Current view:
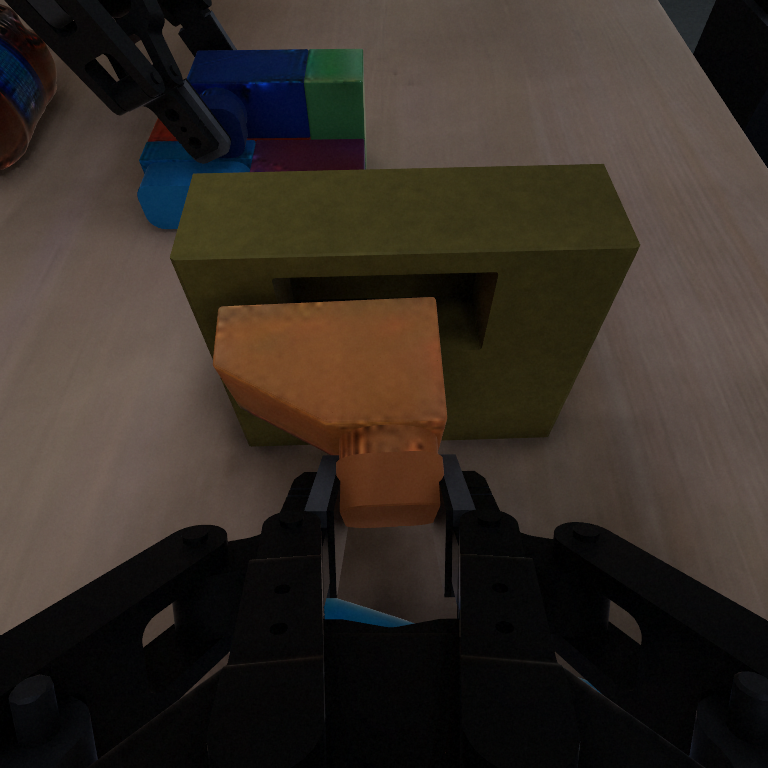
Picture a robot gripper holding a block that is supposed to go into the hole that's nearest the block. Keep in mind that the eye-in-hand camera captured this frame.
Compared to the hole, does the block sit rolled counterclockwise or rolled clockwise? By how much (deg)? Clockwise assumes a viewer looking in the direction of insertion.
0°
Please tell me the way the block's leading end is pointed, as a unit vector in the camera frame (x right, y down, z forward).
[-0.05, -0.91, 0.42]
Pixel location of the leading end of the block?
[332, 328]
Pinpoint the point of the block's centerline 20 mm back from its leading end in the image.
[332, 388]
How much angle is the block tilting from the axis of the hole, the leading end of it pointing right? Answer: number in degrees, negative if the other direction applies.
-1
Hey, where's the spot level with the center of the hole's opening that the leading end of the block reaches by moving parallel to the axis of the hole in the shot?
[332, 316]
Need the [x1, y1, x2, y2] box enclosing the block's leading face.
[217, 295, 435, 357]
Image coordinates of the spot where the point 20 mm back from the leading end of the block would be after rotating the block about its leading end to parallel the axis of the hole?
[330, 382]
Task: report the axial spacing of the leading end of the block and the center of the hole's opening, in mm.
4.9
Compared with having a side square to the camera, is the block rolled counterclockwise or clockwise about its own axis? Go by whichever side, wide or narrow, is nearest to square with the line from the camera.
counterclockwise
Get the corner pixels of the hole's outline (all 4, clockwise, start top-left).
[271, 278], [499, 272], [481, 349], [289, 355]
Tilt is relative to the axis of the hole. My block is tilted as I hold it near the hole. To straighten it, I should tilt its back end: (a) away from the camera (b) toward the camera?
b
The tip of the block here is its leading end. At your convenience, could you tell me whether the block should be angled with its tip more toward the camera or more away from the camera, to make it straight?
Away
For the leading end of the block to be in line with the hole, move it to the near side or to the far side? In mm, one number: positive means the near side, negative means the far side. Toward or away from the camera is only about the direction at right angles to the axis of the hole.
-0.2
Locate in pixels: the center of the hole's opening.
[385, 317]
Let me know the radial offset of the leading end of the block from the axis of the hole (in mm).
16.5
